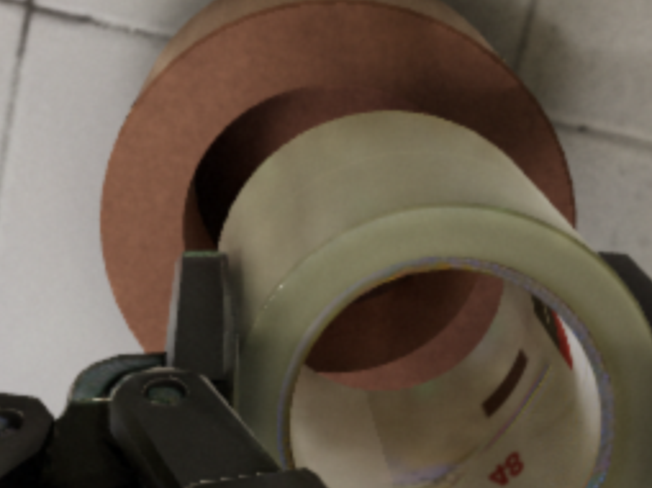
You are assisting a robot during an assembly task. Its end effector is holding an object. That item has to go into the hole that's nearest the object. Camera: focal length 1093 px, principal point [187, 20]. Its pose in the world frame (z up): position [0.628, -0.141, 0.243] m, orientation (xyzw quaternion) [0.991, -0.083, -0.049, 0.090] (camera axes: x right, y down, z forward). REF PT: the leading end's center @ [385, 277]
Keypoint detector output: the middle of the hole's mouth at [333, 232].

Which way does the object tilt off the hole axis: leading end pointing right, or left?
Left
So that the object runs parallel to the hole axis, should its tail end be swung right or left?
Left
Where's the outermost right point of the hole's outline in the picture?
[488, 209]
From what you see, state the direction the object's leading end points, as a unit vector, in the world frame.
[-0.06, -0.03, -1.00]
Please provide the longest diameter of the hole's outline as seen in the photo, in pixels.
305 px
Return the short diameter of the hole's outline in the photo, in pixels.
287 px
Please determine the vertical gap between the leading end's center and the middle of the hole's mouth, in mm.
24.2 mm
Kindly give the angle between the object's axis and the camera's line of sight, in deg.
23 degrees
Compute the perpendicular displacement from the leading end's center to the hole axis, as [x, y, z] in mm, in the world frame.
[-7.5, -0.7, 0.0]
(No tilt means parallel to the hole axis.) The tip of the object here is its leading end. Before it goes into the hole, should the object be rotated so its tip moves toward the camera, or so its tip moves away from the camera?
It should be rotated so its tip moves toward the camera.
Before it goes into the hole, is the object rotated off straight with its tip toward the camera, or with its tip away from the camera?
It's rotated with its tip away from the camera.
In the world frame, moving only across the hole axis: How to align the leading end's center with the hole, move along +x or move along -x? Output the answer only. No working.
-x
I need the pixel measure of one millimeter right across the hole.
5.3
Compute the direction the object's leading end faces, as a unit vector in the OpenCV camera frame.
[0.02, -0.14, 0.99]
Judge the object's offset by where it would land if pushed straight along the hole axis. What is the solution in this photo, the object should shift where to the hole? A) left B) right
A
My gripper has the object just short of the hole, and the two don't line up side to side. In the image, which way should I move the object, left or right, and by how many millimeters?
Left, 7.5 mm
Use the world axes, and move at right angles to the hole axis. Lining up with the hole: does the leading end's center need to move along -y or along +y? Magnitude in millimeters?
-y, 0.7 mm
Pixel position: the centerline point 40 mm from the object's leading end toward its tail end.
[432, 393]
